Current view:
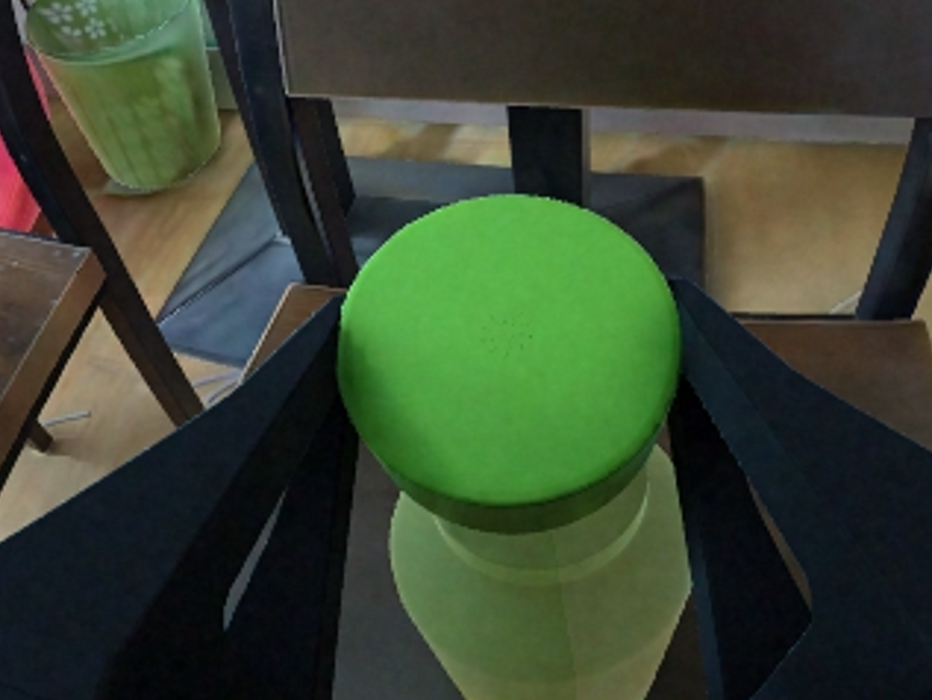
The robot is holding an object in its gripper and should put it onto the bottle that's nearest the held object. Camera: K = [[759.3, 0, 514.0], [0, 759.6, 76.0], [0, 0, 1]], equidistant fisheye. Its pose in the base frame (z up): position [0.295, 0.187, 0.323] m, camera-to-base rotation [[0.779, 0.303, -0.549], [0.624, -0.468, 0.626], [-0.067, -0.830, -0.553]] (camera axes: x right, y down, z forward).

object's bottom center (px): [513, 390]
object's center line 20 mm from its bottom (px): [507, 339]
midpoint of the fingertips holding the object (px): [509, 319]
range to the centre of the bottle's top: 14.5 cm
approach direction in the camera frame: [0.07, 0.83, 0.55]
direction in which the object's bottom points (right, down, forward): [0.04, 0.70, 0.71]
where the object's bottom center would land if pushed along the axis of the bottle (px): [522, 458]

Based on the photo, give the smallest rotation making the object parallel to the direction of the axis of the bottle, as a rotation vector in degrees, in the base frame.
[-8, -8, 0]

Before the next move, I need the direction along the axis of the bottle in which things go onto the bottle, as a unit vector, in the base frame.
[0.00, 0.00, -1.00]

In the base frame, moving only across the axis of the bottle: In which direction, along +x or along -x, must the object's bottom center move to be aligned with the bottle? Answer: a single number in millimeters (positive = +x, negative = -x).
3.1

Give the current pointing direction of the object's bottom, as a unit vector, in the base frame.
[-0.15, 0.14, -0.98]

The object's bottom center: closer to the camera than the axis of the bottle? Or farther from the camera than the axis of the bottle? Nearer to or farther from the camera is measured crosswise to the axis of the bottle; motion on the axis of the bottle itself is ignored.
farther

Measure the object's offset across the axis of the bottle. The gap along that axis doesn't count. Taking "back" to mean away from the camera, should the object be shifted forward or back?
forward

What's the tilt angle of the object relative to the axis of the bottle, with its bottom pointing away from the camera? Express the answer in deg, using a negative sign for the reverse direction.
12

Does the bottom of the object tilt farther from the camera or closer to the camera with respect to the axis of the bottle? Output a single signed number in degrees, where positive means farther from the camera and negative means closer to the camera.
12
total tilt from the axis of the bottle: 12 degrees
